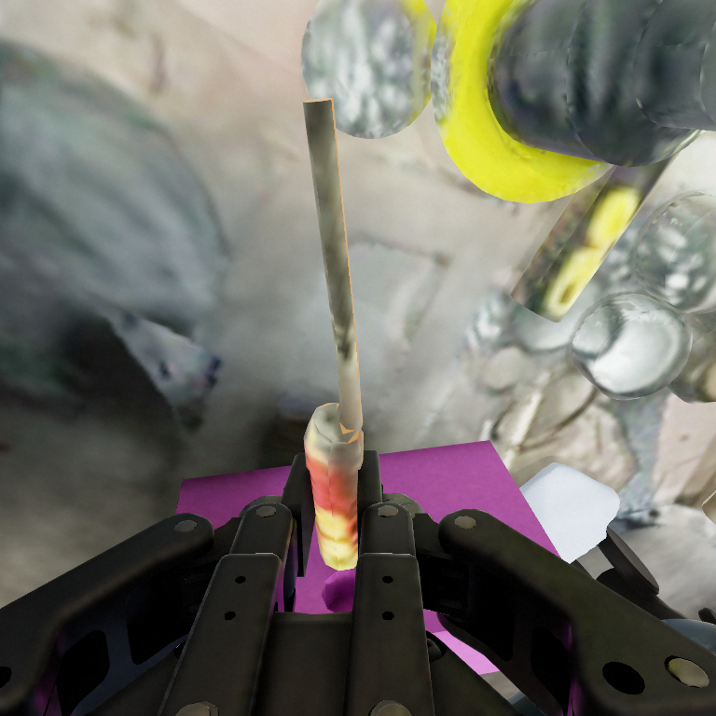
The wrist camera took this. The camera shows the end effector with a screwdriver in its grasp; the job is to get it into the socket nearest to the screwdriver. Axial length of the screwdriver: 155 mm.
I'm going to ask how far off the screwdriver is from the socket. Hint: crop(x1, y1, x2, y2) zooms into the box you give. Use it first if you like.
crop(170, 350, 500, 680)
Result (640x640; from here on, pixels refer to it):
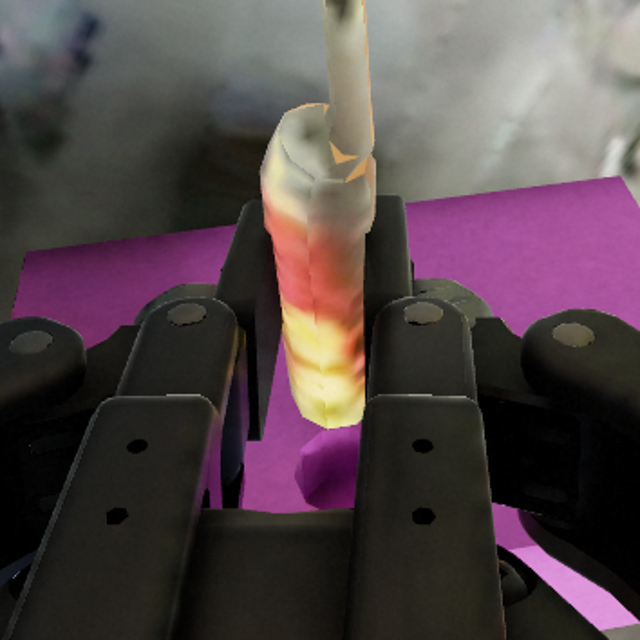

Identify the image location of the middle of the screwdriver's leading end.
[336, 385]

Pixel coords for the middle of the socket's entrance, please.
[340, 469]

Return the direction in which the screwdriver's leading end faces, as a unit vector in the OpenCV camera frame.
[0.04, 0.78, 0.62]

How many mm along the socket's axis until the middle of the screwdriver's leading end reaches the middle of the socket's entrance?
23.8 mm

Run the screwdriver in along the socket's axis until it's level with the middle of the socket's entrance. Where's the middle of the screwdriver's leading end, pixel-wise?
[341, 460]

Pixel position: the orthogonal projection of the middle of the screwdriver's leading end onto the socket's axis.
[335, 394]

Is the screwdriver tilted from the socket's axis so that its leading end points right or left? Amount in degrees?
right, 1.0°

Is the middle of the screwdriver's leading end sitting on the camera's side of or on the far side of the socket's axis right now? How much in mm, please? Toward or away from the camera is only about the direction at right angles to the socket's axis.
far side, 2.1 mm

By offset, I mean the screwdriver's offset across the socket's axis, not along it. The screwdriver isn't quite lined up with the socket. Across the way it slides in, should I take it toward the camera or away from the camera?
toward

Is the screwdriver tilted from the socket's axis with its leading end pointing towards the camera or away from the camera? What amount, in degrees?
away, 8.4°

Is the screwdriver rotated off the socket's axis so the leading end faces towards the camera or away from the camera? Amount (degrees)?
away, 8.4°
